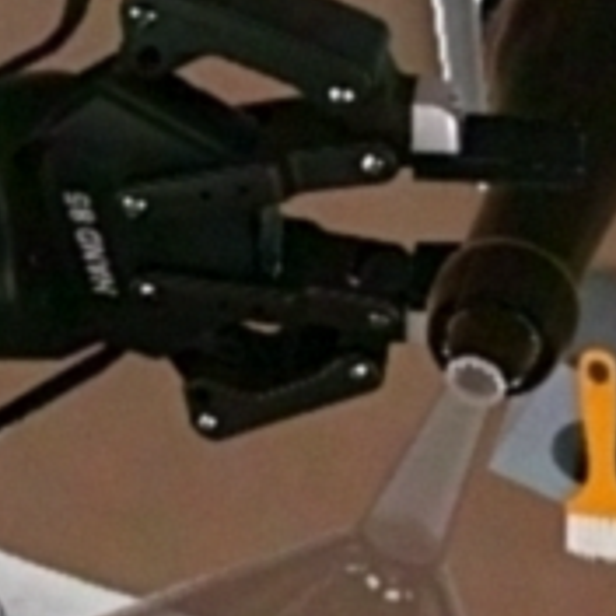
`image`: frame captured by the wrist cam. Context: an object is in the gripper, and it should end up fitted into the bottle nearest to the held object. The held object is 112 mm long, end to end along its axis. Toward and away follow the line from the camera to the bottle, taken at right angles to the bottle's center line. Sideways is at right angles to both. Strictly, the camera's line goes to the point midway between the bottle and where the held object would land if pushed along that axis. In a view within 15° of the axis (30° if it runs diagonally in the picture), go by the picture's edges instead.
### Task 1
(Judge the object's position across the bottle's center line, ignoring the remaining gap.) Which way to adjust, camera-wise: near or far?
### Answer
Far.
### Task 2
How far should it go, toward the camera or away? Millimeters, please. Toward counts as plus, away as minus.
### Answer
-2.2 mm
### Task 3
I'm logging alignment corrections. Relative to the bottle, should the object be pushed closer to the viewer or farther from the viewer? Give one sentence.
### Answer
It should be pushed farther from the viewer.
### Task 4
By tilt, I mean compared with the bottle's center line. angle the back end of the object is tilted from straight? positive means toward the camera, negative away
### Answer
-2°
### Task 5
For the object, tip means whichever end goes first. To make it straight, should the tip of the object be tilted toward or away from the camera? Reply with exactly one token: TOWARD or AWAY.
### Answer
AWAY
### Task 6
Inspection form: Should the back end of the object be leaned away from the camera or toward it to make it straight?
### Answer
The back end should be leaned 2° toward the camera.
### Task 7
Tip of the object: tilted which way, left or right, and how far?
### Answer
4° to the right
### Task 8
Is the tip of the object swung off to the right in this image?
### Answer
Yes.
